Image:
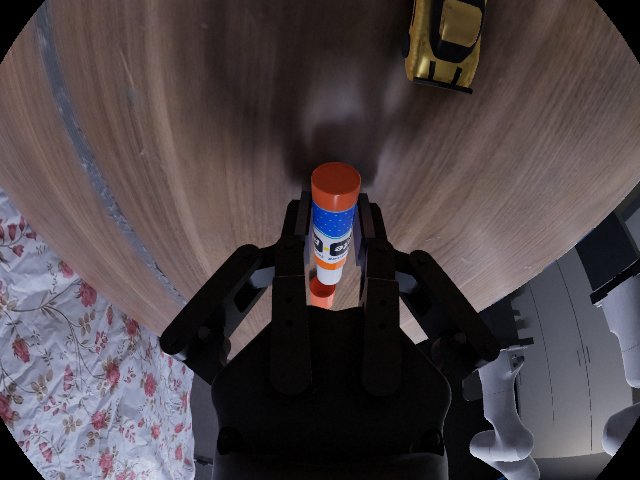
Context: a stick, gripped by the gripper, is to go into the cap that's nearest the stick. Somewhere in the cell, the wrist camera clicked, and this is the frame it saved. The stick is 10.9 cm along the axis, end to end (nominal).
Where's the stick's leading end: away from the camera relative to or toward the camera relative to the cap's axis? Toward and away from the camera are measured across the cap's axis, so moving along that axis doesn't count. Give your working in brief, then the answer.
Leading end at (329,273), cap at (322,285)
Gap along the axis ≈ 29.5 mm
Pushed straight in, it lands at (328,288)
Its miss has a component of 2.5 px toward the camera
Scale that way ≈ 0.95 px/mm
Offset = 2.5 / 0.95 = 2.6 mm
Final answer: Toward
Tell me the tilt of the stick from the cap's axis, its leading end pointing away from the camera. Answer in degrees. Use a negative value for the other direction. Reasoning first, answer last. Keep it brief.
If it were straight, the stick would be seen about 28° from end-on
It's seen about 25° from end-on
Its rear end leans 28 - 25 = 3° toward the camera, so its leading end points away from the camera
Final answer: 3
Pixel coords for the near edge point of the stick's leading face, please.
(328,285)
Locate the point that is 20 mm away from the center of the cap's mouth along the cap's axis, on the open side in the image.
(322,276)
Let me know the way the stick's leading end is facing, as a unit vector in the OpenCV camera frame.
[0.00, 0.54, 0.84]
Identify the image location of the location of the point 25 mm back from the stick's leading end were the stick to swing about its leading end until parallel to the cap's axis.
(330,258)
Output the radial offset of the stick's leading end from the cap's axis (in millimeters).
5.9 mm
